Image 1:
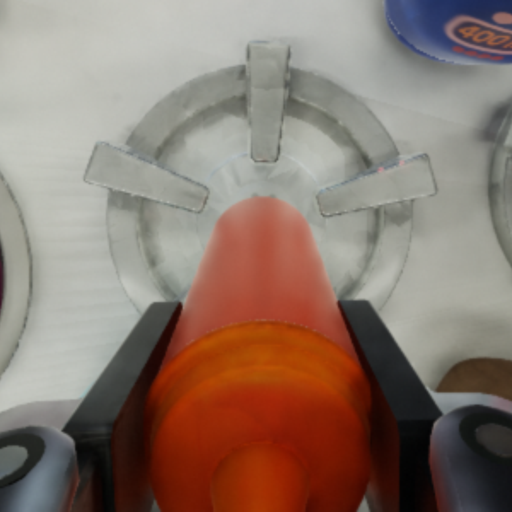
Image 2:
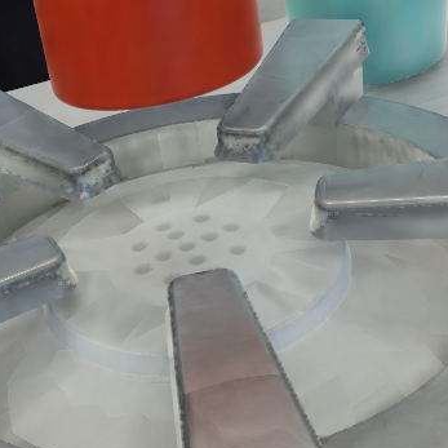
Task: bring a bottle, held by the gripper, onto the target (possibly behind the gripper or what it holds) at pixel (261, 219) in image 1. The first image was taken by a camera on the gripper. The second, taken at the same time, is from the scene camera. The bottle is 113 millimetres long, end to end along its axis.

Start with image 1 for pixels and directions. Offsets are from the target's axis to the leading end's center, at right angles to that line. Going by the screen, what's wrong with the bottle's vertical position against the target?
It's low
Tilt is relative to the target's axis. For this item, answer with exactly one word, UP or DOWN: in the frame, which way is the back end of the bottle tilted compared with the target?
DOWN
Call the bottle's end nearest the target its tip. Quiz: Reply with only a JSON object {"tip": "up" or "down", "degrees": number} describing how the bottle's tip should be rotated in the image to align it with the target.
{"tip": "down", "degrees": 6}
